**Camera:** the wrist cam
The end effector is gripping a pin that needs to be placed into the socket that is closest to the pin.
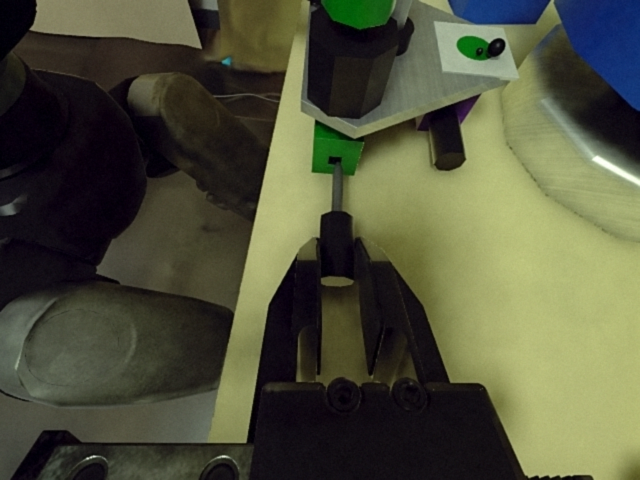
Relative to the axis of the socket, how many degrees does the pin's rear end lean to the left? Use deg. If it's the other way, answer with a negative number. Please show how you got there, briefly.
Leading end at [338, 162]
50 mm back along its center line: [335, 264]
If it were straight, that would be at [334, 264]
The difference has a component of 1.3 px to the right
At about 2.51 px/mm, that's 1.3 / 2.51 = 0.5 mm
Its rear end leans asin(0.5 / 50) = 1° that way, so its leading end points to the left
Final answer: -1

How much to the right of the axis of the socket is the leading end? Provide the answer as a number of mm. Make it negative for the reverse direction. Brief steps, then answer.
Leading end at [338, 162], socket at [335, 161]
Gap along the axis ≈ 2.7 mm
Pushed straight in, it lands at [338, 158]
Its miss has a component of 3.2 px to the right
Scale that way ≈ 2.11 px/mm
Offset = 3.2 / 2.11 = 1.5 mm
Final answer: +1.5

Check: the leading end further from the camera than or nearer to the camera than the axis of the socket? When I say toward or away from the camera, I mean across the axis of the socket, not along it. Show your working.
Leading end at [338, 162], socket at [335, 161]
Gap along the axis ≈ 2.7 mm
Pushed straight in, it lands at [338, 158]
Its miss has a component of 3.5 px nearer to the camera
Scale that way ≈ 1.37 px/mm
Offset = 3.5 / 1.37 = 2.6 mm
Final answer: Nearer

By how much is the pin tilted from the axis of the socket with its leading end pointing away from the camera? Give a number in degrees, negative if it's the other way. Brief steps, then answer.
If it were straight, the pin would be seen about 52° from end-on
It's seen about 52° from end-on
Its rear end leans 52 - 52 = 0°
Final answer: 0
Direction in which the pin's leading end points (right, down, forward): [0.05, -0.92, 0.40]
